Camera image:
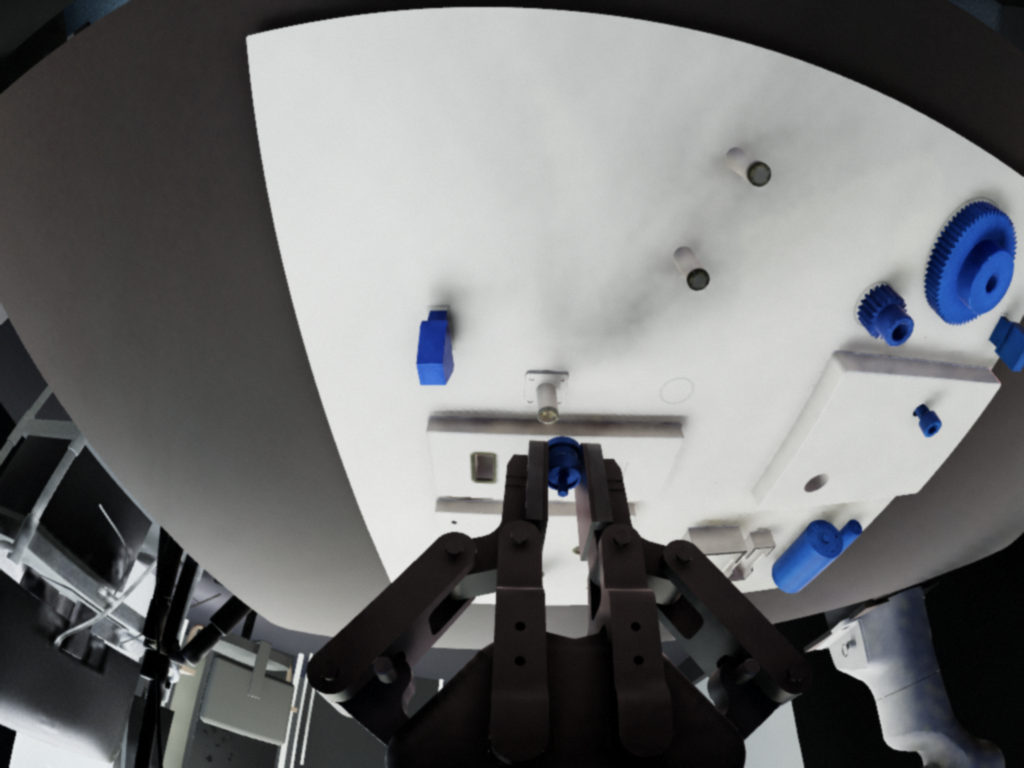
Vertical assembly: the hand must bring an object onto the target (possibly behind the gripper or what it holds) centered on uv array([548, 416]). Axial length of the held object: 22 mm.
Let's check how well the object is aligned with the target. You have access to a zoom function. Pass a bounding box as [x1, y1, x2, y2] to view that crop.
[500, 370, 660, 530]
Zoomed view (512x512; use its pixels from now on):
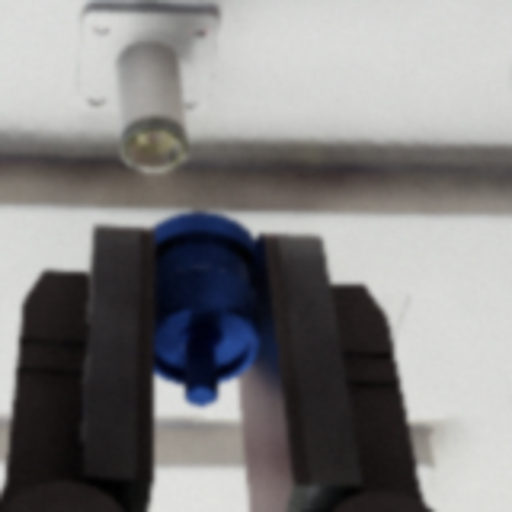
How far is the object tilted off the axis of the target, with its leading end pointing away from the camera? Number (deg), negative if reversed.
6
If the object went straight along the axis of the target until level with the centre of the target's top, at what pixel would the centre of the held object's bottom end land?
(191, 165)
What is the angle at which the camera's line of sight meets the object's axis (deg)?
44
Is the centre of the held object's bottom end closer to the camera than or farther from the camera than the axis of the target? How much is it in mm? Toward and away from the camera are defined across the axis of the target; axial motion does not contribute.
3.2 mm farther
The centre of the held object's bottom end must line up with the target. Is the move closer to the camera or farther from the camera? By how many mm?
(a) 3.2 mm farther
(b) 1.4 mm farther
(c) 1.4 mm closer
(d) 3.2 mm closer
d
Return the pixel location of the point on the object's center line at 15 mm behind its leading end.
(201, 348)
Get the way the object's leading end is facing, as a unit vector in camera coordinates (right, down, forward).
[0.05, -0.59, 0.81]
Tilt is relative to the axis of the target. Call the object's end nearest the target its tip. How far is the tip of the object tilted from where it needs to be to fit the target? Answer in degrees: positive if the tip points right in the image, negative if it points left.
+2°
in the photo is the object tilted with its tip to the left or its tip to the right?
right
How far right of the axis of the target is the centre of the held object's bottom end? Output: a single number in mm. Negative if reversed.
4.3
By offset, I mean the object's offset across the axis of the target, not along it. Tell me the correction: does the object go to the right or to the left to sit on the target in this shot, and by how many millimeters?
To the left, 4.3 millimeters
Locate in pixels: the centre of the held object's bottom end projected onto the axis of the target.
(159, 237)
